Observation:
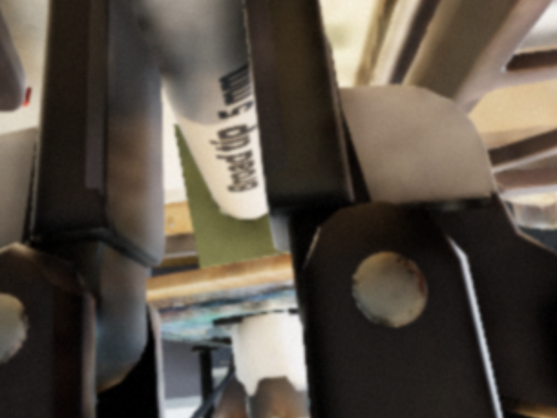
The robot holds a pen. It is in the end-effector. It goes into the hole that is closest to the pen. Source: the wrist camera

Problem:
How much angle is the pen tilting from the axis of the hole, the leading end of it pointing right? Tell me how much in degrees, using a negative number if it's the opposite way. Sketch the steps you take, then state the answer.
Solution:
Leading end at (246, 185)
50 mm back along its center line: (223, 95)
If it were straight, that would be at (242, 197)
The difference has a component of 20.2 px left
At about 5.94 px/mm, that's 20.2 / 5.94 = 3.4 mm
Its rear end leans asin(3.4 / 50) = 4° that way, so its leading end points right
Answer: 4
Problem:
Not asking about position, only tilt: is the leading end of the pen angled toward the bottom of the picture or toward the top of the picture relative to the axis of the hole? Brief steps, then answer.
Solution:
Leading end at (246, 185)
50 mm back along its center line: (223, 95)
If it were straight, that would be at (242, 197)
The difference has a component of 102.7 px toward the top of the picture
At about 5.94 px/mm, that's 102.7 / 5.94 = 17.3 mm
Its rear end leans asin(17.3 / 50) = 20° that way, so its leading end points toward the bottom of the picture
Answer: Down
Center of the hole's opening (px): (246, 187)
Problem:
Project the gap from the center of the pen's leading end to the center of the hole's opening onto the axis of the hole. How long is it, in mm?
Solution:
Unclear when looking along the axis: about 0 to 12 mm. A look from the side would settle it.
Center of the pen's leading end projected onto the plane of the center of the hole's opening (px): (246, 184)
